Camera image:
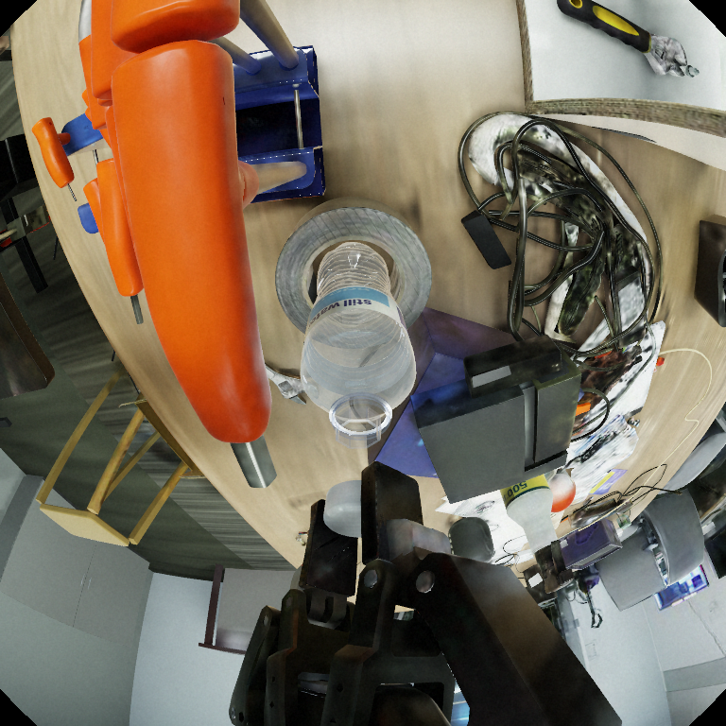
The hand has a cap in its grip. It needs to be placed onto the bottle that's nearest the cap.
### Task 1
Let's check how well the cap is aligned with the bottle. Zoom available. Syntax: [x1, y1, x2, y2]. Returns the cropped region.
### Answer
[260, 350, 450, 540]
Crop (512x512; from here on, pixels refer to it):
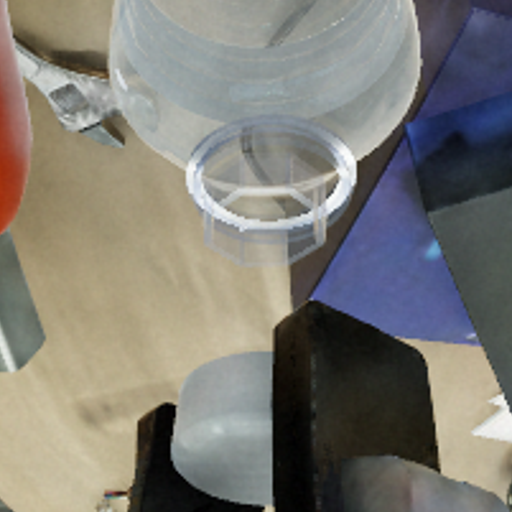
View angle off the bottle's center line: 50 degrees
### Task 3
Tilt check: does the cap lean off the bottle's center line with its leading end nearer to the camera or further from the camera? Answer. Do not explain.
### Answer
Further
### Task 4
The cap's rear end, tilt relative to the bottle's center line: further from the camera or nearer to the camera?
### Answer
Nearer
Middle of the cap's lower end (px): [272, 402]
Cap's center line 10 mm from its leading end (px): [271, 463]
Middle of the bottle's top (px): [264, 229]
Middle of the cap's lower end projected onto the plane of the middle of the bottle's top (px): [265, 228]
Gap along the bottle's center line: 32.7 mm
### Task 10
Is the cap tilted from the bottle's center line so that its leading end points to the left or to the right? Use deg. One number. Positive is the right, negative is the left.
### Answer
2
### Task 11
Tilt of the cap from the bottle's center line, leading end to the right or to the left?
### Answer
Right
